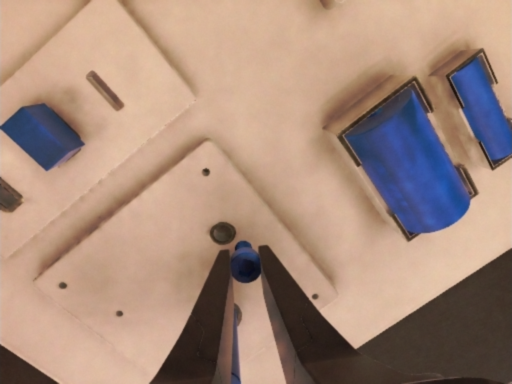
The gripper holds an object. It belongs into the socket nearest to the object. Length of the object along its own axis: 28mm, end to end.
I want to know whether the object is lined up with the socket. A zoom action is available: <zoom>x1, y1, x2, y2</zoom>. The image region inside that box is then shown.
<zoom>190, 220, 310, 340</zoom>
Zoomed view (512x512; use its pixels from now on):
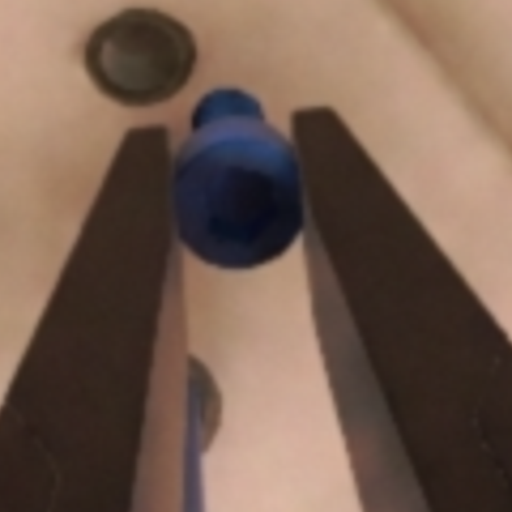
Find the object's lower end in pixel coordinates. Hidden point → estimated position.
[228, 121]
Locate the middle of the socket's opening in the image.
[140, 58]
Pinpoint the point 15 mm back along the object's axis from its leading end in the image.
[234, 161]
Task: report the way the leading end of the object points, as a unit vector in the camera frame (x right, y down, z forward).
[-0.08, -0.10, 0.99]
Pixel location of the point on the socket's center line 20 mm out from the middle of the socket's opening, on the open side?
[141, 150]
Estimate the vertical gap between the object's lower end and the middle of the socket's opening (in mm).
3
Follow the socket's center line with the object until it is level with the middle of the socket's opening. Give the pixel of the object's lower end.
[226, 107]
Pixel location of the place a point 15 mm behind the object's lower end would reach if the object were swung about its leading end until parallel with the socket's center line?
[237, 194]
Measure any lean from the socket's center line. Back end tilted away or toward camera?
toward
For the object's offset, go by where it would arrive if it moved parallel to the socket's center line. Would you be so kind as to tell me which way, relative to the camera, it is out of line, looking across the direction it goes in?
Away from the camera
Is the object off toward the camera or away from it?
away
